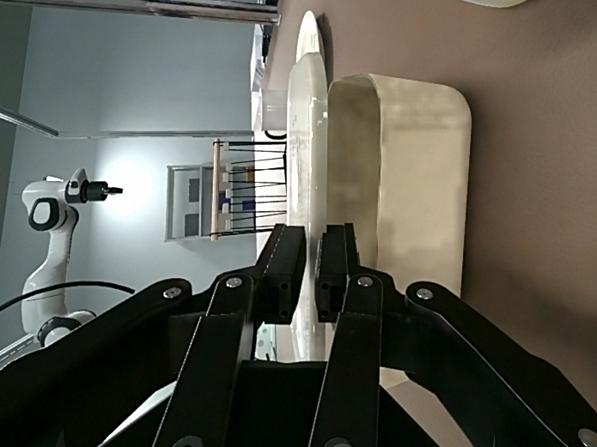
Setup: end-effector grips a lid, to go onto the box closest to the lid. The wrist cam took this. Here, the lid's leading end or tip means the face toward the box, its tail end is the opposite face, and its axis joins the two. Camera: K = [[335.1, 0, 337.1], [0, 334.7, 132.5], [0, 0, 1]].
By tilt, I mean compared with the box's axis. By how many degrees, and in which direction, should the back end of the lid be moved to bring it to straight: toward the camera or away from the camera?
3°, toward the camera
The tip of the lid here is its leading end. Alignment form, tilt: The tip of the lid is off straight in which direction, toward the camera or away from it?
The tip is off straight by 3° toward the camera.
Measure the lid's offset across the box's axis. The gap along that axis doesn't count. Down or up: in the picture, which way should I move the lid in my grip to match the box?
down
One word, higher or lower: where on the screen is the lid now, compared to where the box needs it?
higher
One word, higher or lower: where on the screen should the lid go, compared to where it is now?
lower
